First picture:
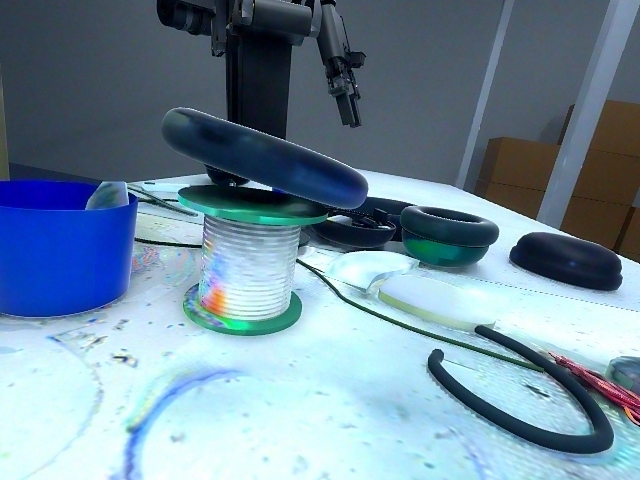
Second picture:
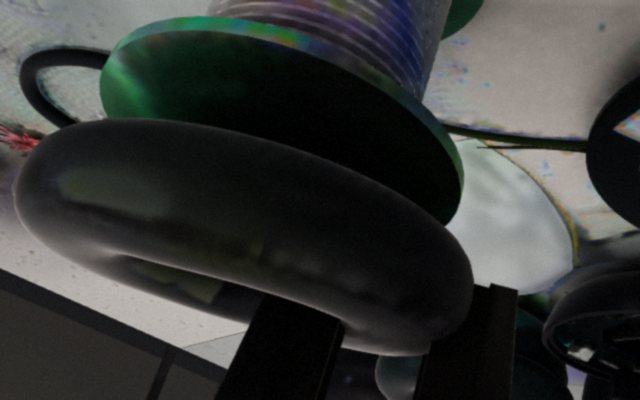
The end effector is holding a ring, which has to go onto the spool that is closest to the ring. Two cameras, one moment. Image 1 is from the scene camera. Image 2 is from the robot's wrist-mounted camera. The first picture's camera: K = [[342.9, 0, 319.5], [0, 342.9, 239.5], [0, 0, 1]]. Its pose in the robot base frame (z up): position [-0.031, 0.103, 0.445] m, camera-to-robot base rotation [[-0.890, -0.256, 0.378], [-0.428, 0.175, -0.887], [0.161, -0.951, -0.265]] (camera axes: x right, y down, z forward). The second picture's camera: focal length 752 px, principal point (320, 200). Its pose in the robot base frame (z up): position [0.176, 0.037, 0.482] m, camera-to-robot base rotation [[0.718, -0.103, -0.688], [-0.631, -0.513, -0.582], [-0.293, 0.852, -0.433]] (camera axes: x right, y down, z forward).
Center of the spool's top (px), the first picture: (256, 199)
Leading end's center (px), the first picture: (264, 181)
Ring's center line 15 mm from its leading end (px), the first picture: (273, 152)
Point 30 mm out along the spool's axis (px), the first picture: (263, 138)
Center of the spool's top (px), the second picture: (276, 159)
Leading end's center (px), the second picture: (258, 206)
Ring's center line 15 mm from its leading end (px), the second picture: (236, 279)
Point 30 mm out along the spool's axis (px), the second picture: (223, 296)
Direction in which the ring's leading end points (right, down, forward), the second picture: [0.26, -0.93, 0.25]
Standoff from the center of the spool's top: 10 mm
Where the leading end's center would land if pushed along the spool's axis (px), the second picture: (274, 165)
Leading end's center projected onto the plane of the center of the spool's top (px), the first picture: (262, 200)
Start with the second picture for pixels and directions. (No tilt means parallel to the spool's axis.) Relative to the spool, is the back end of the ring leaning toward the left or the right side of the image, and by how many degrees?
Toward the right side, 4 degrees
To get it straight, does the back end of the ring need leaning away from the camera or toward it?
Toward the camera
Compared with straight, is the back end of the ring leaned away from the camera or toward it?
Away from the camera
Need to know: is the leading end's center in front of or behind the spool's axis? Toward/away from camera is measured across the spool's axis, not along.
Behind
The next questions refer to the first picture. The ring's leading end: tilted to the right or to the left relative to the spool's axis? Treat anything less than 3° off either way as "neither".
Left
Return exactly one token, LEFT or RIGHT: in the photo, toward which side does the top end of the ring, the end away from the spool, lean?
RIGHT
